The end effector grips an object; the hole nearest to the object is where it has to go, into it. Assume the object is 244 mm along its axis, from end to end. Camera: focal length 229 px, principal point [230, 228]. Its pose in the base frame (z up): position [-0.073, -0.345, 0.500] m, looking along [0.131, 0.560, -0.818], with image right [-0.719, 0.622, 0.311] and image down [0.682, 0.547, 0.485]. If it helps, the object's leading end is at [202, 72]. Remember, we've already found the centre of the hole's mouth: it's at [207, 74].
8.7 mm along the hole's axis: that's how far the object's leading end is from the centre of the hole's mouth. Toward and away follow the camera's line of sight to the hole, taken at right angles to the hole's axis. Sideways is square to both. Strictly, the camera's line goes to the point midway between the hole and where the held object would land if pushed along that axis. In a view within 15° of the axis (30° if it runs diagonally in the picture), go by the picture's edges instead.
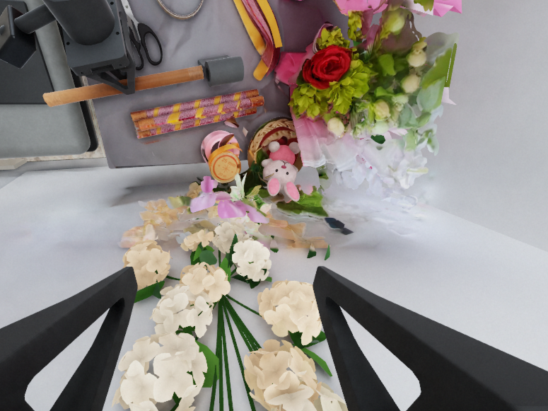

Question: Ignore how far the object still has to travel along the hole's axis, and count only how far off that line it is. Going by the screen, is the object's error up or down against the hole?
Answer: The error is up on the screen.
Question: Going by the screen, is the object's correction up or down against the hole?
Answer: The correction is down on the screen.
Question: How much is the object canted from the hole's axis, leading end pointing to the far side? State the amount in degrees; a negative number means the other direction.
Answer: -9
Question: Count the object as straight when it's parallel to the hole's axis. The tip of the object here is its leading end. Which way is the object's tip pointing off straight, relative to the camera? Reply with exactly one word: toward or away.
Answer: toward
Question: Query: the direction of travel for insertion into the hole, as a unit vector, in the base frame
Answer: [-0.85, 0.53, 0.00]
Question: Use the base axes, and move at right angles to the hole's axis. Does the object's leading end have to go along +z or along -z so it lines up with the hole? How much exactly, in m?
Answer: Can't tell exactly from this view: somewhere between 0.0130 m -z and 0.0150 m +z. I'd look again from closer, or from another side.
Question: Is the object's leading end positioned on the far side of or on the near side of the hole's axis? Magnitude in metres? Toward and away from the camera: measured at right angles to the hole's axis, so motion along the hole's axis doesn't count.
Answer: Can't tell exactly from this view: probably between 0.0230 m to the near side and 0.0060 m to the far side. I'd look again from closer, or from another side.
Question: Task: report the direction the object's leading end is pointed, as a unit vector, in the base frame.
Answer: [-0.84, 0.52, 0.15]
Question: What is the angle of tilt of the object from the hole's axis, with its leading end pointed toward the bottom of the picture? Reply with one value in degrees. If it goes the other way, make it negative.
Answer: 0
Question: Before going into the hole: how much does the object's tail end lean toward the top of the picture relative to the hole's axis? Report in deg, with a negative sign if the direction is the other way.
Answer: 0
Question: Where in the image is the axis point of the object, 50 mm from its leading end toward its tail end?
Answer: [171, 77]
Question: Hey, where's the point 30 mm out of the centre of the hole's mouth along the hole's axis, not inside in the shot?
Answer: [189, 77]
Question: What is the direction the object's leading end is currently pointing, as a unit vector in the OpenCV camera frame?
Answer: [0.98, -0.22, 0.05]
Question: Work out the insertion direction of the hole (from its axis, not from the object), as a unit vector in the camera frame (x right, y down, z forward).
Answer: [0.94, -0.29, 0.18]
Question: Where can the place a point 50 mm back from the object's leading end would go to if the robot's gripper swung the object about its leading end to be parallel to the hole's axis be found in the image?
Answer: [172, 77]
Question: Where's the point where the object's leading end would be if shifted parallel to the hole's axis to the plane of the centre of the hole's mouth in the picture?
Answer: [208, 71]
